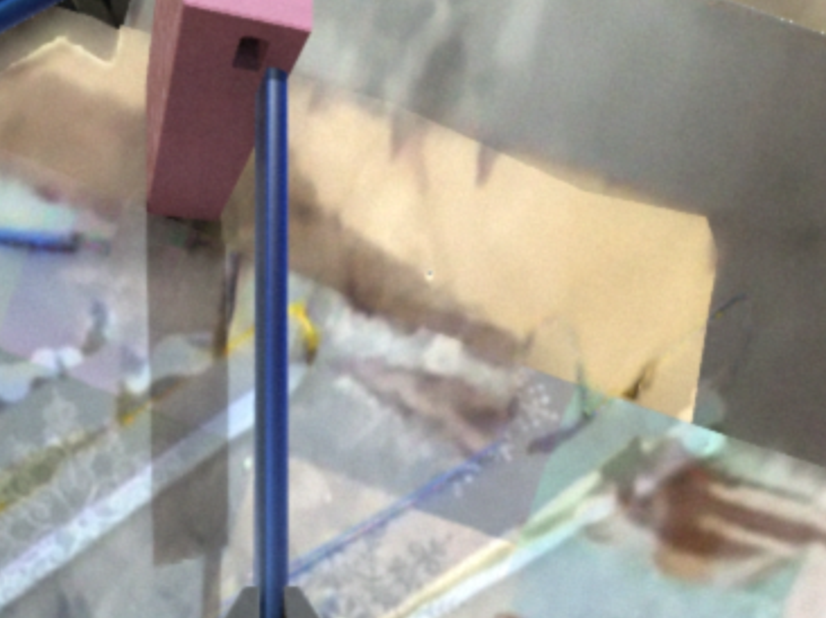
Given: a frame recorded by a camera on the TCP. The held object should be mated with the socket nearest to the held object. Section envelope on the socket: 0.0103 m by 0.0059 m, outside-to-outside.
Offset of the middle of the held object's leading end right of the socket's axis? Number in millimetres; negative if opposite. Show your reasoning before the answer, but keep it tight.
Leading end at (271,82), socket at (250,54)
Gap along the axis ≈ 4.5 mm
Pushed straight in, it lands at (271,60)
Its miss has a component of 20.9 px right
Scale that way ≈ 4.96 px/mm
Offset = 20.9 / 4.96 = 4.2 mm
=> 4.2

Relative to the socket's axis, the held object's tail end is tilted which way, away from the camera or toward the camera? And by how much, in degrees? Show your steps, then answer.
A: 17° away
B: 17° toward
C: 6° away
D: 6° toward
If it were straight, the held object would be seen about 59° from end-on
It's seen about 53° from end-on
Its tail end leans 59 - 53 = 6° toward the camera, so its leading end points away from the camera
=> D

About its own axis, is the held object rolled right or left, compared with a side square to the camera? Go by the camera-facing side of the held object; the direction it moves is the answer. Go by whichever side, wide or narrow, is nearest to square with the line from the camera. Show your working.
Across its leading end, its midline runs from (260,80) to (281,85)
Square to the camera, that would run from (260,82) to (282,83)
So it's rolled about 18° right
=> Right
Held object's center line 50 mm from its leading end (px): (271,322)
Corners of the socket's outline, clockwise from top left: (241,34), (271,40), (258,72), (231,67)
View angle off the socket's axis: 57°
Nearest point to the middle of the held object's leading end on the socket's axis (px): (250,76)
